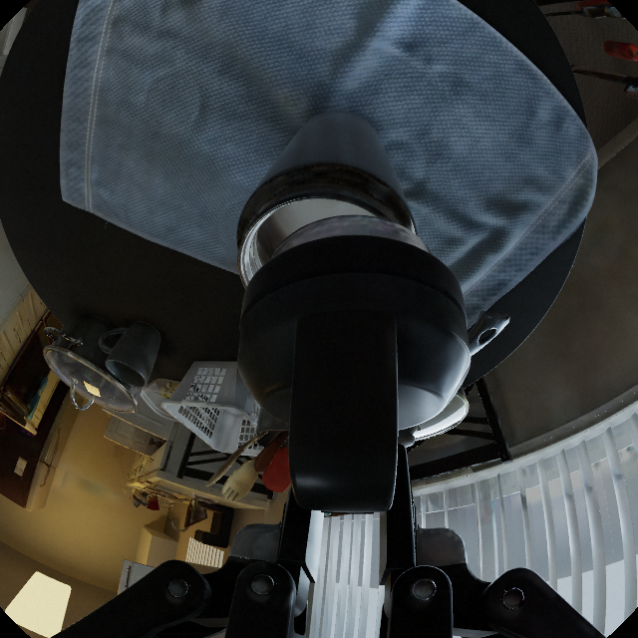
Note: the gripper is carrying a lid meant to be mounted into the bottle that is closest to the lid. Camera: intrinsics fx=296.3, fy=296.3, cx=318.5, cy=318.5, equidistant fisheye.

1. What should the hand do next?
Tilt the lid's rear end 7° to the near side, pivoting on its leading end. Move the lid 12 mm left and 1 mm to the far side. Then guide it straight in.
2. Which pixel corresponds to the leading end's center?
[352, 285]
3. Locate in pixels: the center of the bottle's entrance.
[323, 276]
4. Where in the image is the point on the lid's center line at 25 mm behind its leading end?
[353, 338]
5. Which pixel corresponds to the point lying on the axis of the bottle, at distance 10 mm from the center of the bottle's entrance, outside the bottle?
[321, 292]
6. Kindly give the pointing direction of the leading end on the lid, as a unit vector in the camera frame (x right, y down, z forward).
[0.06, -0.81, 0.59]
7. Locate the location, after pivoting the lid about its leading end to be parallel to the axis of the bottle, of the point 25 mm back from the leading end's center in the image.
[352, 332]
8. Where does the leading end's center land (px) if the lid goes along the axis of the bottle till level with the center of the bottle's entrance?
[352, 275]
